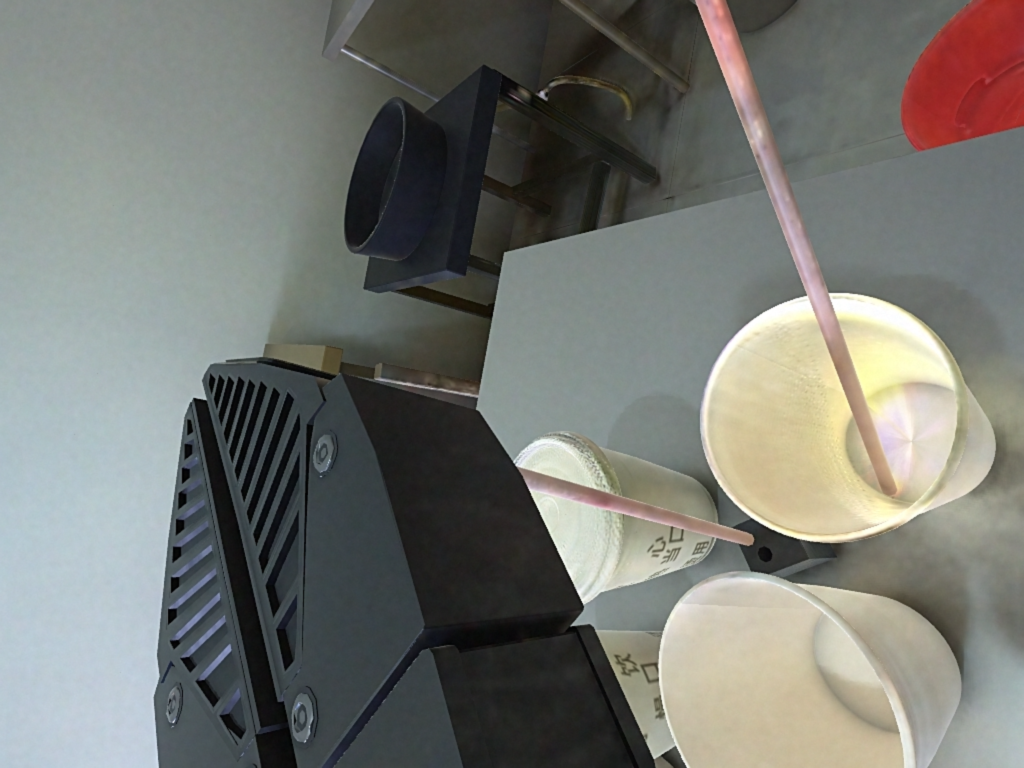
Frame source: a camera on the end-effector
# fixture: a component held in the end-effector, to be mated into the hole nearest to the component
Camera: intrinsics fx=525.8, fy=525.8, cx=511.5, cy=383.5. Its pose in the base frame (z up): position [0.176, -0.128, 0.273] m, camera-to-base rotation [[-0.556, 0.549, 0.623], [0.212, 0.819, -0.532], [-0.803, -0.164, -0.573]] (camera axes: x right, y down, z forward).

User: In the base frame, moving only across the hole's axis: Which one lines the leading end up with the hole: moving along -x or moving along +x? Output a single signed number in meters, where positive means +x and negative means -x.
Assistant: 0.001

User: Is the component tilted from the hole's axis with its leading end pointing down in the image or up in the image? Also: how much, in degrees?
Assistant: down, 7°

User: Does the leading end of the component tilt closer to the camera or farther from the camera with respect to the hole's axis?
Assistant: farther

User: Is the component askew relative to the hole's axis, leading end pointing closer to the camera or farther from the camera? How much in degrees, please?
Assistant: farther, 6°

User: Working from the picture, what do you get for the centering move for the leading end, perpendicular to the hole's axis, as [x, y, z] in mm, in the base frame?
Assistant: [1.0, 6.7, 0.0]

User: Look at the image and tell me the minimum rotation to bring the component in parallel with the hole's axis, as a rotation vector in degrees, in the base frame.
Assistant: [-5, 8, 0]

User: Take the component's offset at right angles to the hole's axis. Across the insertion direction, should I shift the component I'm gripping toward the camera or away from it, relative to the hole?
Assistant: I should shift it toward the camera.

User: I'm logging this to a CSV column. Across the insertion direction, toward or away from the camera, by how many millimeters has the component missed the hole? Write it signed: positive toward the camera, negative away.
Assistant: -1

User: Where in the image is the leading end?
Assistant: [748, 539]

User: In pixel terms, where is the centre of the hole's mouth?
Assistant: [765, 554]

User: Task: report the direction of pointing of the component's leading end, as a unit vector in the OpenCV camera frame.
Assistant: [0.74, 0.31, 0.61]

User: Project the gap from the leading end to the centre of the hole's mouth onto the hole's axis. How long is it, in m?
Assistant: 0.010 m

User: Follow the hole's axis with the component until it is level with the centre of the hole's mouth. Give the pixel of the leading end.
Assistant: [760, 539]
